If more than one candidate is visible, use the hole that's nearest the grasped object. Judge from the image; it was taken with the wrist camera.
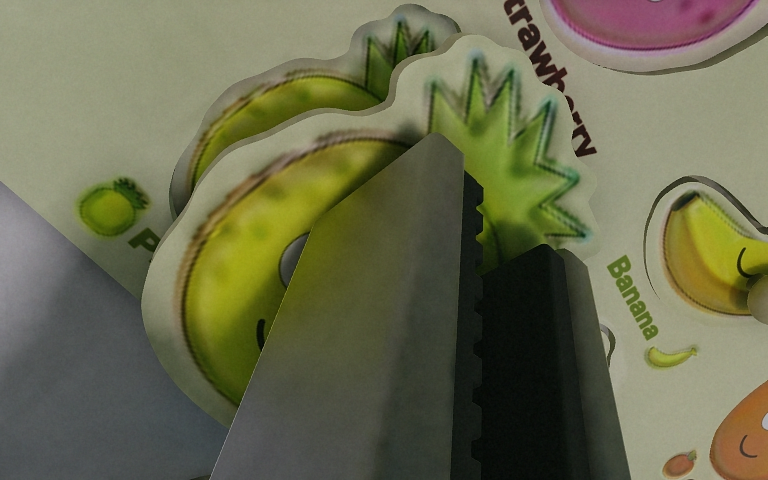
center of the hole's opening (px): (353, 184)
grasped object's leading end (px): (383, 260)
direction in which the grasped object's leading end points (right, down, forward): [-0.24, -0.39, 0.89]
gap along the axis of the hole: 29 mm
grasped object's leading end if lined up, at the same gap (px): (380, 265)
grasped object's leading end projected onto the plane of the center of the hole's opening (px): (355, 180)
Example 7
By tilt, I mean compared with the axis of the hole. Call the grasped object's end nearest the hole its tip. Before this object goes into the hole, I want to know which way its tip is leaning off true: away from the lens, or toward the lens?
Away from the lens
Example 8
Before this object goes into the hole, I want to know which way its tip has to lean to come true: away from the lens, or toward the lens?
Toward the lens
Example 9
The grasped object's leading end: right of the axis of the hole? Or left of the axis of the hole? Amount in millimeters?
right, 1 mm
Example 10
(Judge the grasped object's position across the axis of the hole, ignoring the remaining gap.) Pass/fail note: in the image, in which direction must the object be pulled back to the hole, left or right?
Left
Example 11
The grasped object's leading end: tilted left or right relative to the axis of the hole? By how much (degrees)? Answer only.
left, 5°
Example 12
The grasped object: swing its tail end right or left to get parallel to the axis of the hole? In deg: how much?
left, 5°
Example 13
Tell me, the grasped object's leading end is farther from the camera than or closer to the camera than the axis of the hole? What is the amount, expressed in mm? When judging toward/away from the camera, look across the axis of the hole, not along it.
closer, 1 mm
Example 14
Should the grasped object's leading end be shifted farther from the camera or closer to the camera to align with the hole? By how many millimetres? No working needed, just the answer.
farther, 1 mm
